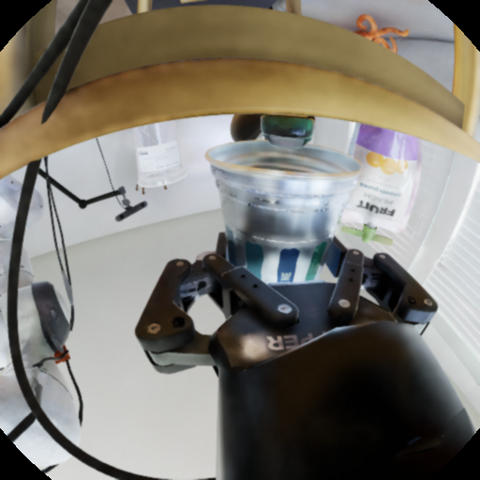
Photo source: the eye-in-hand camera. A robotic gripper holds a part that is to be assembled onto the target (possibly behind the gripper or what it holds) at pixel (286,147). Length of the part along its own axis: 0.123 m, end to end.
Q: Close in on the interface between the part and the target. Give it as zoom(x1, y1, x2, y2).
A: zoom(180, 100, 400, 320)
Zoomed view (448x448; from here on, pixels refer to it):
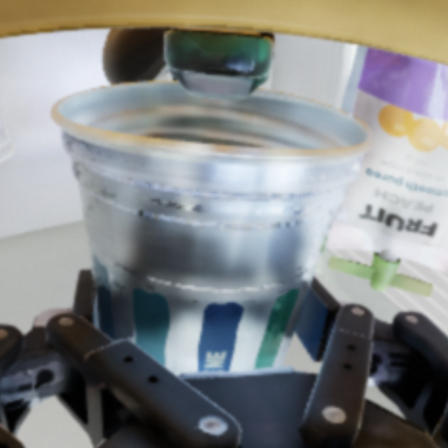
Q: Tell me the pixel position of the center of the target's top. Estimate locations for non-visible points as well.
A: (217, 96)
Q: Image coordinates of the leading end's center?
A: (214, 102)
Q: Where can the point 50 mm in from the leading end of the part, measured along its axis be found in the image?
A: (202, 247)
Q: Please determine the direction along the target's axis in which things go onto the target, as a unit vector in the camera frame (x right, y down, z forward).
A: [-0.03, -0.80, -0.59]
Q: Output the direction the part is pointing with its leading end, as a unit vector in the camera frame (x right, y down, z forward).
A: [-0.01, -0.82, -0.58]
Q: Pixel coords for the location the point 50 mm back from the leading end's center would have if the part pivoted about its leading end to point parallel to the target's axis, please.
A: (204, 245)
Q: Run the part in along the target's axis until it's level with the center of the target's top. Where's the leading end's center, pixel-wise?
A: (214, 95)
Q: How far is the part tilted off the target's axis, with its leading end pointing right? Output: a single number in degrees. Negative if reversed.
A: 1
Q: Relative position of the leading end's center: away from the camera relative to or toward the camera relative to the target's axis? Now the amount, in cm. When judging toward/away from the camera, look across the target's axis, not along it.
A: Can't tell exactly from this view: probably between 0.50 cm toward and 0.80 cm away. A closer look or another angle would help.
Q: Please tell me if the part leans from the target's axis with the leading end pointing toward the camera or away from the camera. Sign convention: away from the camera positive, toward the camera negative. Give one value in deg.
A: 1
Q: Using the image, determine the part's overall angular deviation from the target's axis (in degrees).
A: 2°
